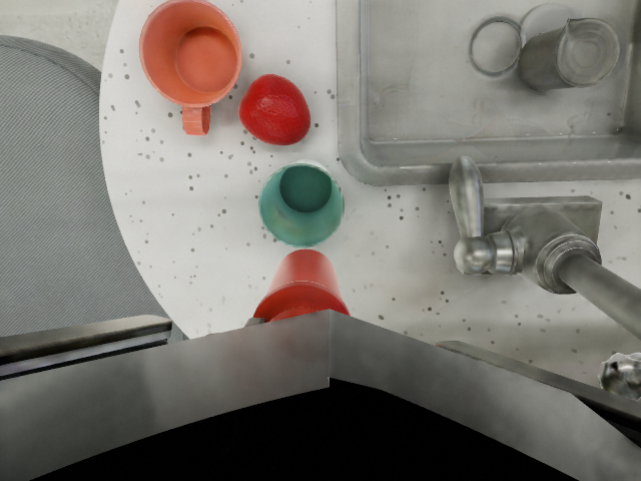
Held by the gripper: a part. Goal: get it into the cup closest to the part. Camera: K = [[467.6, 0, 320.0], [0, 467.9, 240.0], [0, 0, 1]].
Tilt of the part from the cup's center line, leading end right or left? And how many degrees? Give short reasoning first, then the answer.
Leading end at (305, 277)
50 mm back along its center line: (303, 312)
If it were straight, that would be at (301, 320)
The difference has a component of 0.5 px right
At about 2.44 px/mm, that's 0.5 / 2.44 = 0.2 mm
Its tail end leans asin(0.2 / 50) = 0° that way
Answer: 0°
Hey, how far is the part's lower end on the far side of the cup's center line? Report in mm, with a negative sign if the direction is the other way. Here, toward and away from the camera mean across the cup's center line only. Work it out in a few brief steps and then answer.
Leading end at (305, 277), cup at (301, 206)
Gap along the axis ≈ 31.2 mm
Pushed straight in, it lands at (307, 258)
Its miss has a component of 50.4 px to the far side
Scale that way ≈ 1.7 px/mm
Offset = 50.4 / 1.7 = 29.6 mm
Answer: 29.6
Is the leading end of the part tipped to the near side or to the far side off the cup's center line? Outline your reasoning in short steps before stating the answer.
If it were straight, the part would be seen about 21° from end-on
It's seen about 16° from end-on
Its tail end leans 21 - 16 = 5° to the near side, so its leading end points to the far side
Answer: Far side
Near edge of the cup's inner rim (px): (307, 166)
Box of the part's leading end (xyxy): [275, 248, 336, 306]
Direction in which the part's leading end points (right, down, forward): [-0.01, -0.20, 0.98]
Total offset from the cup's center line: 30.7 mm
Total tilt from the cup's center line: 4°
